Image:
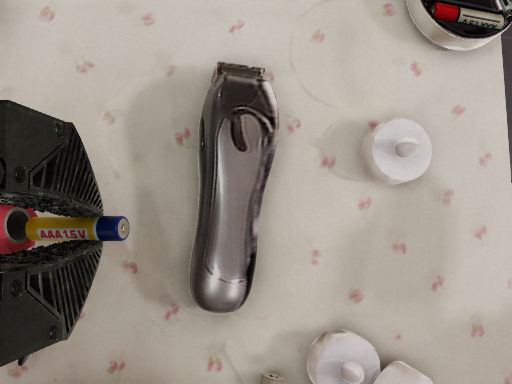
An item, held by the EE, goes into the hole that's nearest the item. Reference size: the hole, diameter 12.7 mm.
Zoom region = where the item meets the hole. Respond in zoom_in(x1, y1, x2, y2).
zoom_in(0, 140, 130, 270)
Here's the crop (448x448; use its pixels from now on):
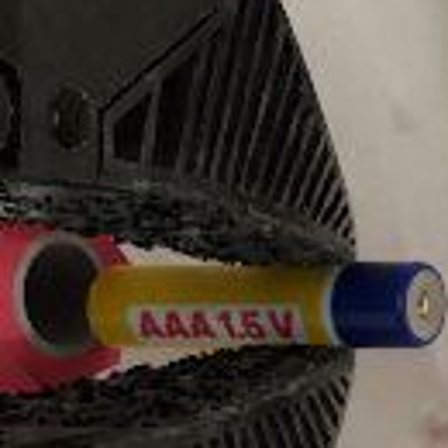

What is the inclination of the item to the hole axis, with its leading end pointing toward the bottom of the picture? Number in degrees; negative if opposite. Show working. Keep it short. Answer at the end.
Leading end at (113, 306)
30 mm back along its center line: (324, 305)
If it were straight, that would be at (324, 289)
The difference has a component of 15.3 px toward the bottom of the picture
At about 8.52 px/mm, that's 15.3 / 8.52 = 1.8 mm
Its rear end leans asin(1.8 / 30) = 3° that way, so its leading end points toward the top of the picture
So: -3

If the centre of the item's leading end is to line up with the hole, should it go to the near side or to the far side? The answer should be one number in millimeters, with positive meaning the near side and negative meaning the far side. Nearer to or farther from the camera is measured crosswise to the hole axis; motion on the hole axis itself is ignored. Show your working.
Leading end at (113, 306), hole at (63, 294)
Gap along the axis ≈ 3.9 mm
Pushed straight in, it lands at (87, 308)
Its miss has a component of 22.6 px to the far side
Scale that way ≈ 6.11 px/mm
Offset = 22.6 / 6.11 = 3.7 mm
So: +3.7

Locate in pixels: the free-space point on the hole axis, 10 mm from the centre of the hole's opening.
(132, 289)

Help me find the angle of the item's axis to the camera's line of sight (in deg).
49°

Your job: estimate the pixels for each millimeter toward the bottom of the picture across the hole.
8.3

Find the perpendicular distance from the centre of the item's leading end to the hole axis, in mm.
4.2 mm
